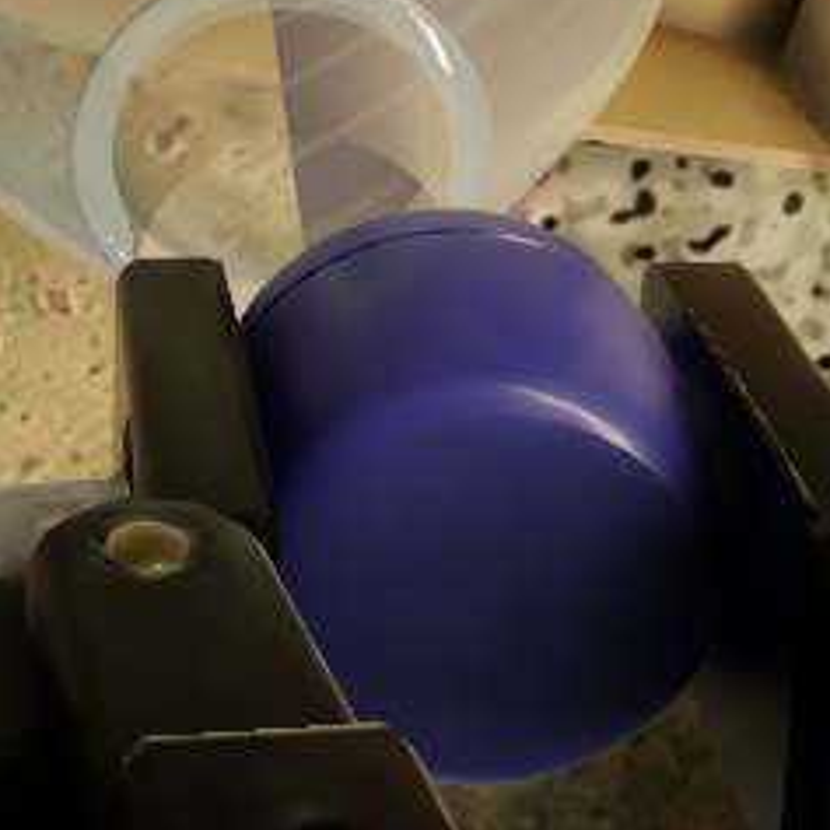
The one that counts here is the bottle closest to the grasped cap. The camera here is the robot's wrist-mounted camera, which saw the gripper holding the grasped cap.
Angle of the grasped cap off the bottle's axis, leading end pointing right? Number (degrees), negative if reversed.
-2

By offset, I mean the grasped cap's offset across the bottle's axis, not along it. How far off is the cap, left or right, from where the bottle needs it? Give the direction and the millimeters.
7.8 mm right

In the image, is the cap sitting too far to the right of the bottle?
Yes

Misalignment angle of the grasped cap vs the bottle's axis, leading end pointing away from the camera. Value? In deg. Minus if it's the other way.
+1

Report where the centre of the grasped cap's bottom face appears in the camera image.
(433, 396)

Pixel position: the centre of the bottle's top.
(297, 278)

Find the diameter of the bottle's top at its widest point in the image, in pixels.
323 px

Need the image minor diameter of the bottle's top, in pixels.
273 px

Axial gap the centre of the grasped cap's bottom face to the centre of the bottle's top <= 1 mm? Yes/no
no

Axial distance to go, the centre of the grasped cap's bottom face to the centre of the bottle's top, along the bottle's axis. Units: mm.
15.0 mm

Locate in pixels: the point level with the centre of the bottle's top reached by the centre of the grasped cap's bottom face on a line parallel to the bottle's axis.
(407, 277)
